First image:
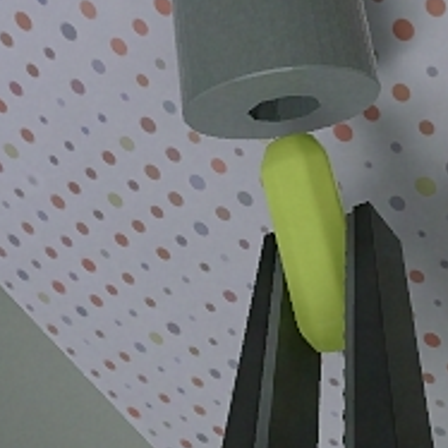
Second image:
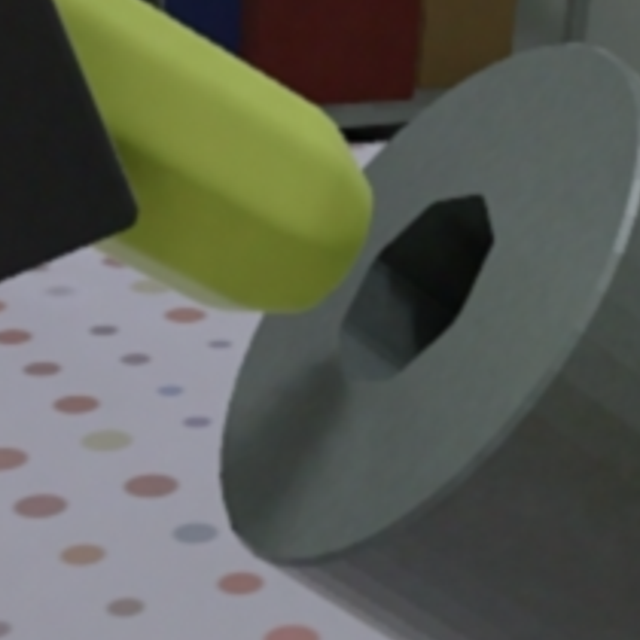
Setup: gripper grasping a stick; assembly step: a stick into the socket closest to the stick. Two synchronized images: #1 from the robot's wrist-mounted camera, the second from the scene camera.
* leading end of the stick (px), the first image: x=289, y=139
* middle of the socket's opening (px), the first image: x=284, y=109
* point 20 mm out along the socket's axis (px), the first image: x=296, y=181
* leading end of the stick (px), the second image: x=331, y=247
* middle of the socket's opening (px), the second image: x=413, y=286
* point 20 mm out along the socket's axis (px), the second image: x=237, y=157
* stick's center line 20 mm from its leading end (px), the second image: x=136, y=137
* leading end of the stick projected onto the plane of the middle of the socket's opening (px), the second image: x=398, y=296
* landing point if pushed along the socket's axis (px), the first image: x=284, y=111
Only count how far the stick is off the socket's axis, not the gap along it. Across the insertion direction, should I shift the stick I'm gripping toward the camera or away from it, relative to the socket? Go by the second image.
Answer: I should shift it toward the camera.
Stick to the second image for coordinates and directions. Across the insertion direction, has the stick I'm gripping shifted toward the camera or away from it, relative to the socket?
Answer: It has shifted away from the camera.
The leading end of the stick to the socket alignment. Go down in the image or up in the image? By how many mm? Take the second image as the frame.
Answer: up, 1.4 mm
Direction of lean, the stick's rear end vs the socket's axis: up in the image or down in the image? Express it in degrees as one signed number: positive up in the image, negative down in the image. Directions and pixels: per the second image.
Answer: -6
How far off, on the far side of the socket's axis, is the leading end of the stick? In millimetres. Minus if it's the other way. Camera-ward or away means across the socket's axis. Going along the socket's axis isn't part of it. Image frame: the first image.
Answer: +1.8
